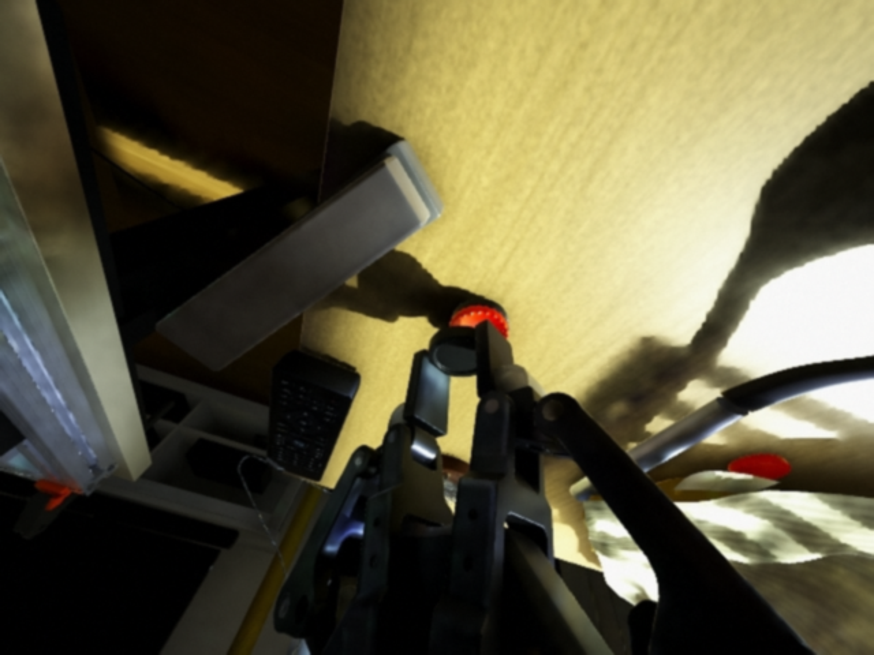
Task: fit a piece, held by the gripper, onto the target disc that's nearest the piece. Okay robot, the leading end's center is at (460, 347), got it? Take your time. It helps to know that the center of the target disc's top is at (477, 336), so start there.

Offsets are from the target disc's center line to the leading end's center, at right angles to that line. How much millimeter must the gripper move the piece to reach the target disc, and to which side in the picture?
8.2 mm to the right
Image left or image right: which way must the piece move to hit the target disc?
Image right
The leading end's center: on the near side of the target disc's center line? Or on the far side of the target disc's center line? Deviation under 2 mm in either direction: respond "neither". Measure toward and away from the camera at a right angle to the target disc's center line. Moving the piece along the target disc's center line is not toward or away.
Near side
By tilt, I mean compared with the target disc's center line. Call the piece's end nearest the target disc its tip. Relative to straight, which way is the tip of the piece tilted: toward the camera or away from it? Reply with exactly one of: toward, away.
toward
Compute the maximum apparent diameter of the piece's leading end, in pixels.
65
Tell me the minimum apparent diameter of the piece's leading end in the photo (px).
42
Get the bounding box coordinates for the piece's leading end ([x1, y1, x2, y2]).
[428, 324, 494, 367]
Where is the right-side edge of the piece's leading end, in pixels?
(493, 348)
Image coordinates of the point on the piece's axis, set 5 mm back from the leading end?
(460, 355)
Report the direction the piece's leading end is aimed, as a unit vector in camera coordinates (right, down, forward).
[0.07, -0.71, 0.70]
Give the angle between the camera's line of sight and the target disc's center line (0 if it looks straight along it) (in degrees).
39
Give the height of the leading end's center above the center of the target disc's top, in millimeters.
13.5
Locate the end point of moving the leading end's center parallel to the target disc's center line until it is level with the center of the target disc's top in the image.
(462, 330)
